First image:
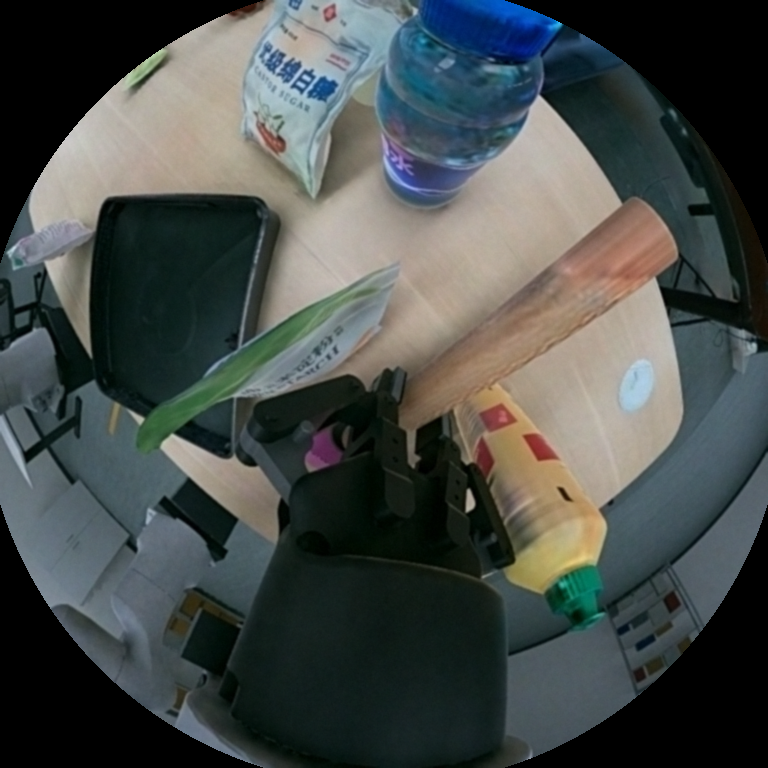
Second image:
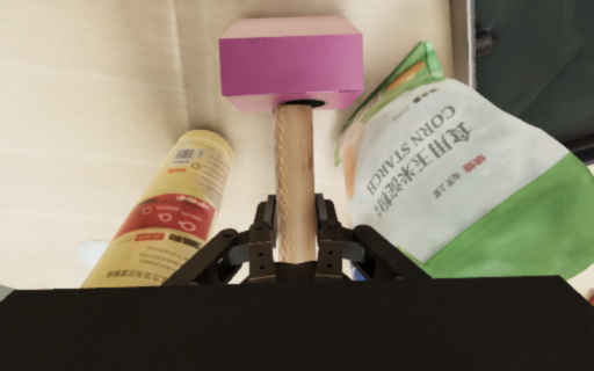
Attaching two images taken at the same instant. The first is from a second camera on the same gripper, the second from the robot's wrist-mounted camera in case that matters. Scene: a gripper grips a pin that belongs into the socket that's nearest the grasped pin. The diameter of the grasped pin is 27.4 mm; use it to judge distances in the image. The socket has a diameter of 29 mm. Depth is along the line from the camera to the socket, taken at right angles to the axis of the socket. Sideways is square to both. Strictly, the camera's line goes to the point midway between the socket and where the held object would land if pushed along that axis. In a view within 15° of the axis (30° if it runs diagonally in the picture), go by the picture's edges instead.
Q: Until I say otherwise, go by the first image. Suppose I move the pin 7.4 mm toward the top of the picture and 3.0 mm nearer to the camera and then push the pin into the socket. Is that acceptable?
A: Not yet. Swing the pin's rear end 4° nearer to the camera, pivoting on its leading end. Then make that move, and guide it straight in.
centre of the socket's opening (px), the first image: (349, 435)
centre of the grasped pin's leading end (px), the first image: (357, 440)
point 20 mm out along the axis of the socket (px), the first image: (359, 428)
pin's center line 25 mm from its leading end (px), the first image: (371, 431)
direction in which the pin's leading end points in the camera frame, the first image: [-0.51, 0.44, 0.74]
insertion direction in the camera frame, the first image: [-0.48, 0.39, 0.78]
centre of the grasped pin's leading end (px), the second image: (292, 106)
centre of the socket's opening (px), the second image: (303, 104)
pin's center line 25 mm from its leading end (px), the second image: (293, 144)
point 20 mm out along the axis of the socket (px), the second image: (304, 134)
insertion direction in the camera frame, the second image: [-0.04, -1.00, -0.07]
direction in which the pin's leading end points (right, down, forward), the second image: [-0.03, -0.99, -0.14]
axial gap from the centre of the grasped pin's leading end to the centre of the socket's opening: 1.5 mm
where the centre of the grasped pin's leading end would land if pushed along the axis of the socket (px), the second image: (292, 104)
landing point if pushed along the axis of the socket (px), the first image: (356, 441)
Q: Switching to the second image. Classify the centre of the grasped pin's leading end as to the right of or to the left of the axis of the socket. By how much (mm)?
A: 7.9 mm left
